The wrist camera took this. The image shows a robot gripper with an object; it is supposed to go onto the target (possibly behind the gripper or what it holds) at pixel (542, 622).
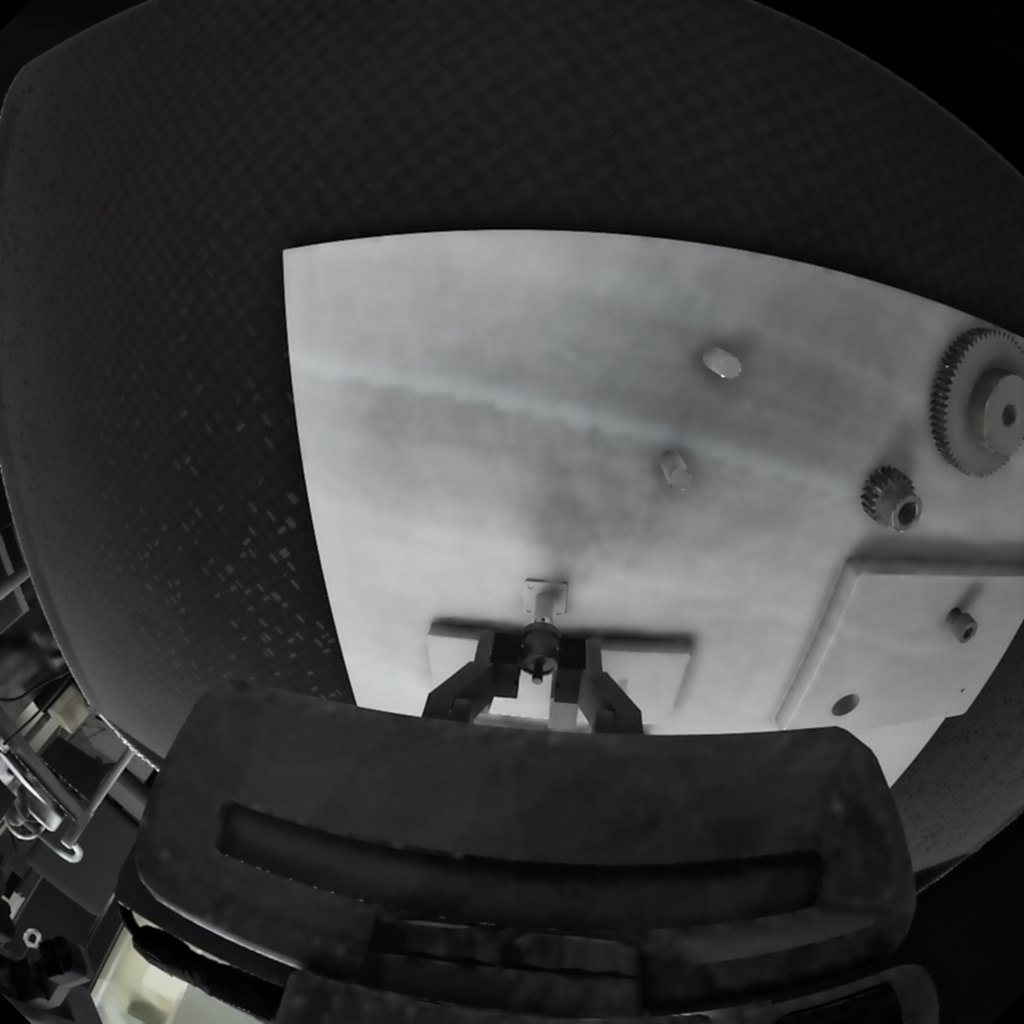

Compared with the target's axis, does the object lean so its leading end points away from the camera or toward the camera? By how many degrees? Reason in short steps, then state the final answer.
If it were straight, the object would be seen about 41° from end-on
It's seen about 48° from end-on
Its tail end leans 48 - 41 = 7° away from the camera, so its leading end points toward the camera
=> 7 deg toward
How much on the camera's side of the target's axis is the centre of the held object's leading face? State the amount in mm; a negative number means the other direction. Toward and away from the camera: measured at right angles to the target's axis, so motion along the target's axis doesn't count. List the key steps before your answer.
Leading end at [541, 634], target at [542, 622]
Gap along the axis ≈ 9.6 mm
Pushed straight on, it lands at [543, 618]
Its miss has a component of 4.6 px toward the camera
Scale that way ≈ 1.99 px/mm
Offset = 4.6 / 1.99 = 2.3 mm
=> 2.3
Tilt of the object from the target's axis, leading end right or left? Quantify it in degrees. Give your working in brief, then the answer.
Leading end at [541, 634]
20 mm back along its center line: [537, 677]
If it were straight, that would be at [536, 672]
The difference has a component of 1.1 px right
At about 2.96 px/mm, that's 1.1 / 2.96 = 0.4 mm
Its tail end leans asin(0.4 / 20) = 1° that way, so its leading end points left
=> 1 deg left
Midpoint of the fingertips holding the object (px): [540, 645]
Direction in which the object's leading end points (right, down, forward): [0.11, -0.55, 0.83]
